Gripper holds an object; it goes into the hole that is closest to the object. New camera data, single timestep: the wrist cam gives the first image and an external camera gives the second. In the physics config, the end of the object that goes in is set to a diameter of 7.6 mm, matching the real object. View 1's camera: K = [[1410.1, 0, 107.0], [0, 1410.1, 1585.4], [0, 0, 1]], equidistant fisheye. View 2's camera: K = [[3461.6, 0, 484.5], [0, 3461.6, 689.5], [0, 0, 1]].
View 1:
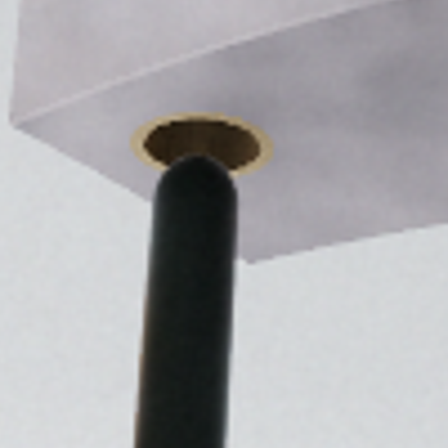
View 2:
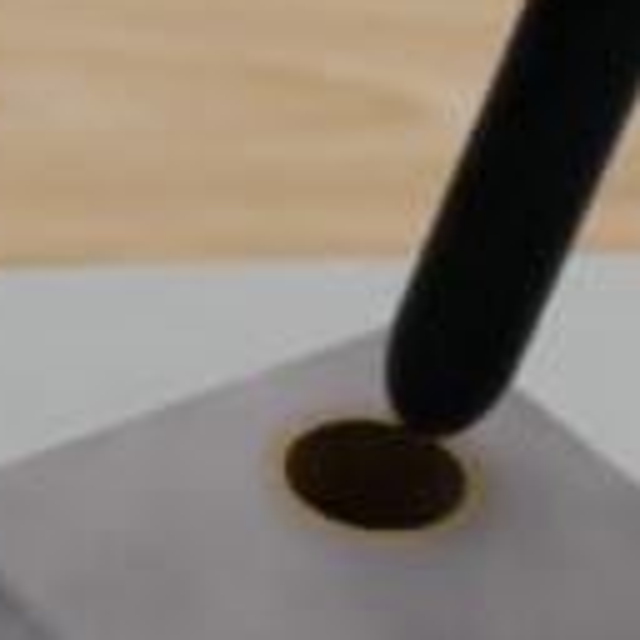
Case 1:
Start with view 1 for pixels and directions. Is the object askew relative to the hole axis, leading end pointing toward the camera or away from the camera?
away
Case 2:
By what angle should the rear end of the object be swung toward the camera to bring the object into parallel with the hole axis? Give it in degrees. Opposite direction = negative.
-12
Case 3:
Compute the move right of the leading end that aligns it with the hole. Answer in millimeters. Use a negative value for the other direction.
0.3
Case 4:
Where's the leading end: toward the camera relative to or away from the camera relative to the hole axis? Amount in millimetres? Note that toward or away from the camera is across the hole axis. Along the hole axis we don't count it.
2.1 mm toward
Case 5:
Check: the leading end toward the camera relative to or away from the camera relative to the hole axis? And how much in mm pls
2.1 mm toward
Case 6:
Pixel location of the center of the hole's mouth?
(202, 146)
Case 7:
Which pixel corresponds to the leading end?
(198, 161)
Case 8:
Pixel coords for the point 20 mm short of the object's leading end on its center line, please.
(188, 310)
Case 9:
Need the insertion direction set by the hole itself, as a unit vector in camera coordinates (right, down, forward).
[0.05, -0.91, -0.42]
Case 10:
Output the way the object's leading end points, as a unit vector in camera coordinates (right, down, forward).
[0.06, -0.97, -0.23]
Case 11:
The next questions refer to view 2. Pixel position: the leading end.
(419, 429)
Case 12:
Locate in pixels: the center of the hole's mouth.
(375, 474)
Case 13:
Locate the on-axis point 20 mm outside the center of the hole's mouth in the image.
(423, 176)
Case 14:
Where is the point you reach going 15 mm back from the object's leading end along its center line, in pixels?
(510, 214)
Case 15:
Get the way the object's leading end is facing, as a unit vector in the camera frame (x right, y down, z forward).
[-0.34, 0.73, 0.59]
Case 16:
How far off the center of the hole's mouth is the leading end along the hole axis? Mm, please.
3.2 mm
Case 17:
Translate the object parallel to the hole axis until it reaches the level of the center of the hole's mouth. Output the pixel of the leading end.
(411, 474)
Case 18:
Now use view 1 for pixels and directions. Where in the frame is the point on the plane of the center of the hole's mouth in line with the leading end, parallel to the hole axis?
(199, 135)
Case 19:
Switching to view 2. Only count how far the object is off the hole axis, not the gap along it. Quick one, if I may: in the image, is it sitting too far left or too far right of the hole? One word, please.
right
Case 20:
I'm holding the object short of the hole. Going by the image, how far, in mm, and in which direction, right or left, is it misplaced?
2.0 mm, right
